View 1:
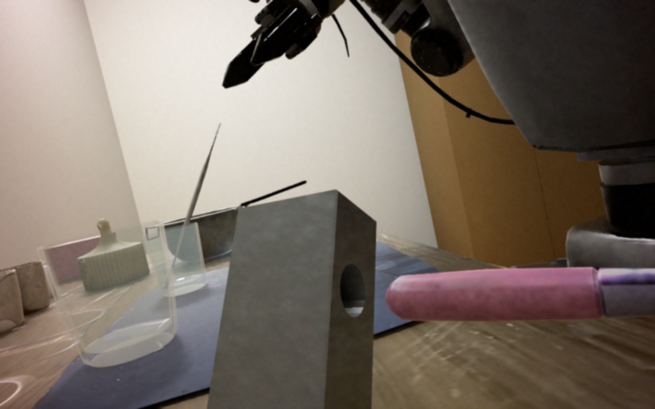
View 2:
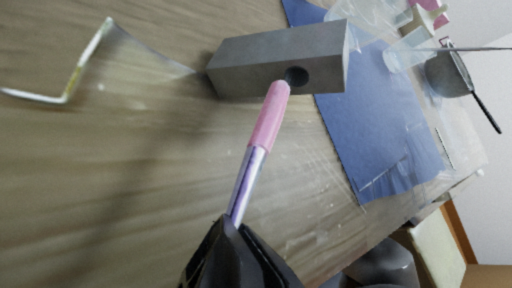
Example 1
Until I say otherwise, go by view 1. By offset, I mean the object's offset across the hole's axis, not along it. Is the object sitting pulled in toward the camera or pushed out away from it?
Pulled in toward the camera, 6.6 mm.
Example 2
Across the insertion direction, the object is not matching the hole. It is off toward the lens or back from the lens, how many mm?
Toward the lens, 6.6 mm.
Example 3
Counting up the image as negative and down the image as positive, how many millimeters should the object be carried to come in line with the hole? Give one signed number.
-2.5 mm
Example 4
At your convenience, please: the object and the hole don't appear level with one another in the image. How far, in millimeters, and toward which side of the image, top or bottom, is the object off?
Toward the bottom, 2.5 mm
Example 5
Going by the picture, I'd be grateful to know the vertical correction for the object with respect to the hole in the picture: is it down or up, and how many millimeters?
Up, 2.5 mm
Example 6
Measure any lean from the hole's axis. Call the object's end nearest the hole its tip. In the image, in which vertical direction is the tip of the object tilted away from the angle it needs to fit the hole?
Up
